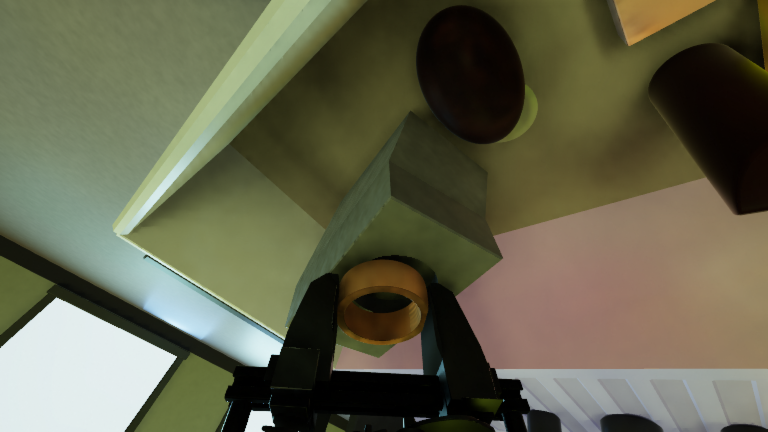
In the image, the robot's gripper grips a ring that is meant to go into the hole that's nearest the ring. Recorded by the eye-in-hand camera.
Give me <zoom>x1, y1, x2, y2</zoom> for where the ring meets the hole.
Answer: <zoom>300, 160, 480, 340</zoom>
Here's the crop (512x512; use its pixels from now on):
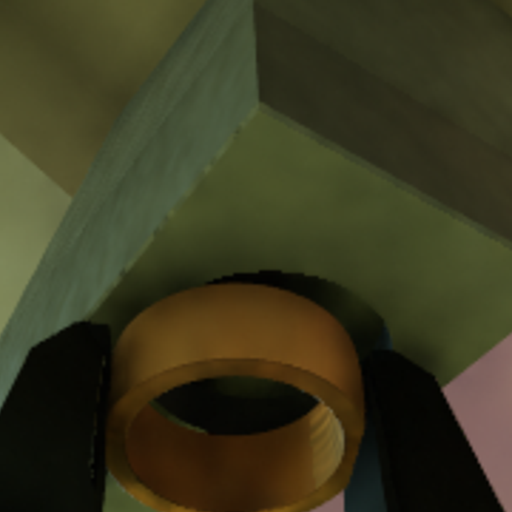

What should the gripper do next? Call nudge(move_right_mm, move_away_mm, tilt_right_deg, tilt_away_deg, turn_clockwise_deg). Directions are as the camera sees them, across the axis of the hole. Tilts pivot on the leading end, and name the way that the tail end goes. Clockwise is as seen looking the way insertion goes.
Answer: nudge(5.1, 0.2, 0, 2, 0)

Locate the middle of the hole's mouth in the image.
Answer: (265, 362)

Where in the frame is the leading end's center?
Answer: (234, 372)

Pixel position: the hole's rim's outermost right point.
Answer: (392, 359)

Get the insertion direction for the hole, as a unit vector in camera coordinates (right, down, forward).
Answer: [-0.01, -0.60, 0.80]

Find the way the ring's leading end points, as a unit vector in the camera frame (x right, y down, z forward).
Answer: [-0.01, -0.58, 0.82]

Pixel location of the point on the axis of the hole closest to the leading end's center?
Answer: (265, 372)
